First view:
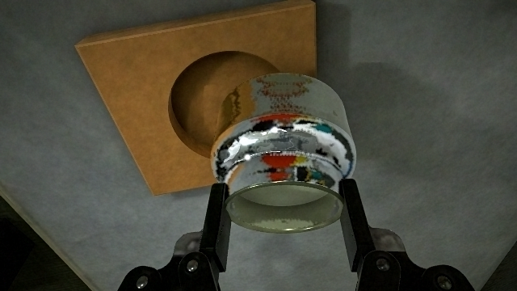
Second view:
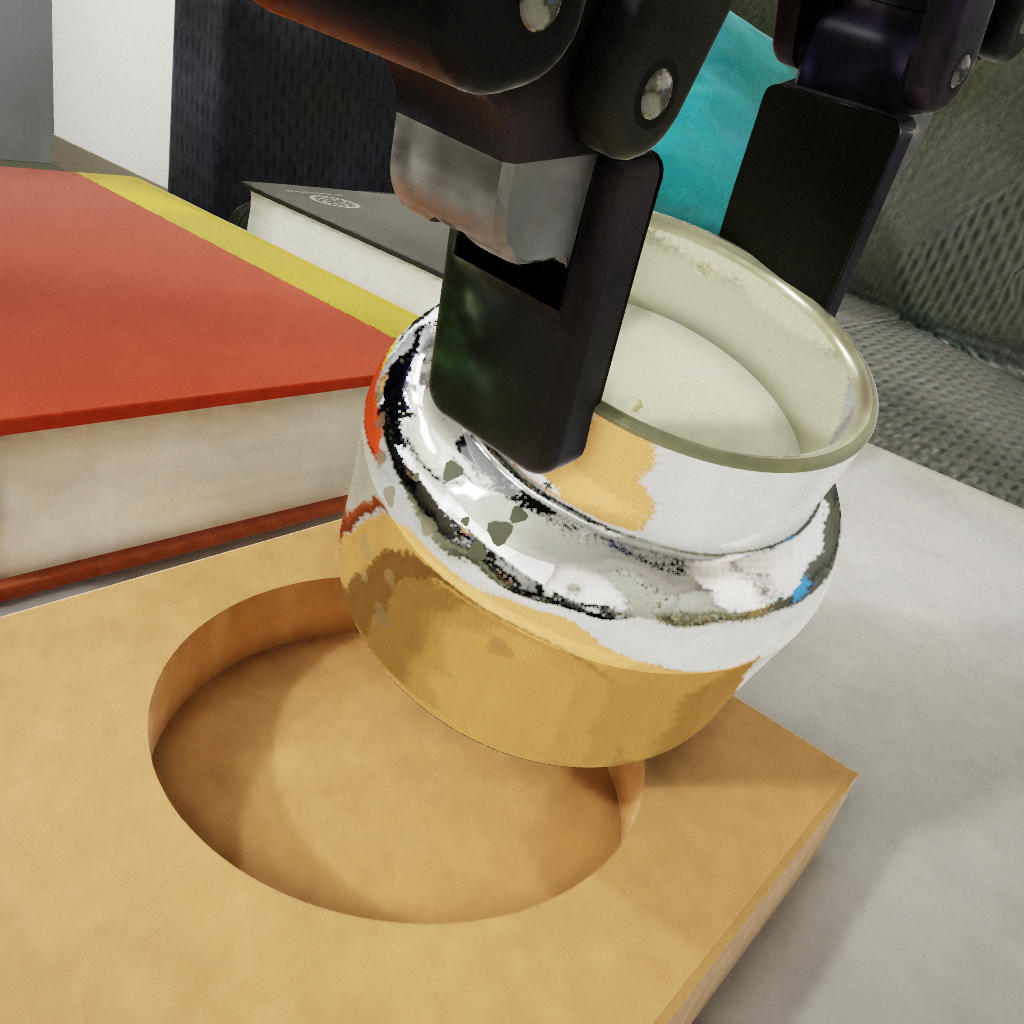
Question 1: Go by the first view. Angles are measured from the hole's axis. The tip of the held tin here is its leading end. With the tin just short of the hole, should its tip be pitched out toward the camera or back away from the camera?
Back away from the camera

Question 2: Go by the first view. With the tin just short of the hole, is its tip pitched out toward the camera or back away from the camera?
Out toward the camera

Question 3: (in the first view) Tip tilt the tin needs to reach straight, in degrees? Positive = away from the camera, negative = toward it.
+16°

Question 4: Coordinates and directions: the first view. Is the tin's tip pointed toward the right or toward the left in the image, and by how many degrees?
Toward the right, 11°

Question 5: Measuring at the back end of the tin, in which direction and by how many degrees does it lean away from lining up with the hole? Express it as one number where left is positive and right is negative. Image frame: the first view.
+11°

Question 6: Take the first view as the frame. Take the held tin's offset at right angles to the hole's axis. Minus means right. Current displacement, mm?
-29.8 mm

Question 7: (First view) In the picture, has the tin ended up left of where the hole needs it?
No
